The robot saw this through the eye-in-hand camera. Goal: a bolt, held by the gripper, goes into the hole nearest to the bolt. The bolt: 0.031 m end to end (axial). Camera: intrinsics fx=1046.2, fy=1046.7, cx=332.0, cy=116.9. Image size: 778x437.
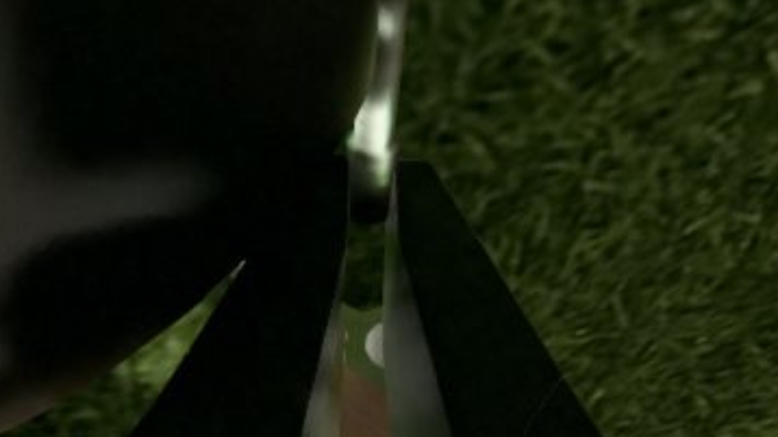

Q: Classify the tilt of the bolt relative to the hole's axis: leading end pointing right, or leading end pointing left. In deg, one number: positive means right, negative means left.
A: -1

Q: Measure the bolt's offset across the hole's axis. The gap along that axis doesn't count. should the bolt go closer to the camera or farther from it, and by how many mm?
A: farther from the camera, 3 mm

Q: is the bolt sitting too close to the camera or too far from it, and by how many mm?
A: too close to the camera, 3 mm
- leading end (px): (368, 205)
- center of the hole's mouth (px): (397, 345)
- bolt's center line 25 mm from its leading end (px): (383, 29)
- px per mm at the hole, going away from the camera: 6.1
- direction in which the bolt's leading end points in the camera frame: [-0.04, 0.75, 0.67]
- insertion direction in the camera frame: [-0.03, 0.76, 0.65]
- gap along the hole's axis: 29 mm
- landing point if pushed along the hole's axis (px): (357, 360)
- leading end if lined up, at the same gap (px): (414, 190)
